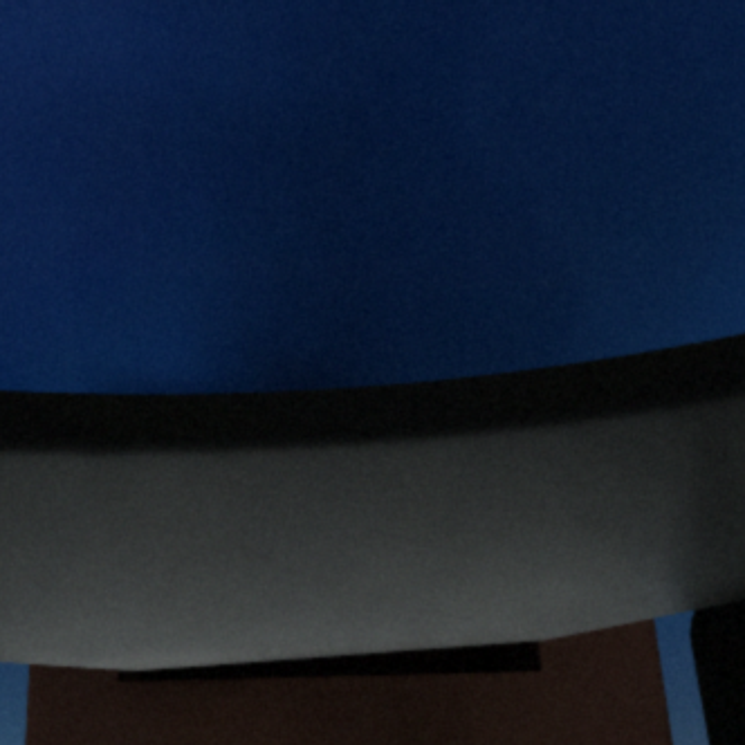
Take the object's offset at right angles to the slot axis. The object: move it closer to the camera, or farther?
Farther
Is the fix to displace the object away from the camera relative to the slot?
Yes
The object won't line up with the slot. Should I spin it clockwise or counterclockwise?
Spin it 2° clockwise.
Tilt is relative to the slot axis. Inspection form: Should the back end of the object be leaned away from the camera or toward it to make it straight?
The back end should be leaned 15° away from the camera.
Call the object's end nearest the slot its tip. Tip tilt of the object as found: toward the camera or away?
As found, the tip is tilted 15° away from the camera.
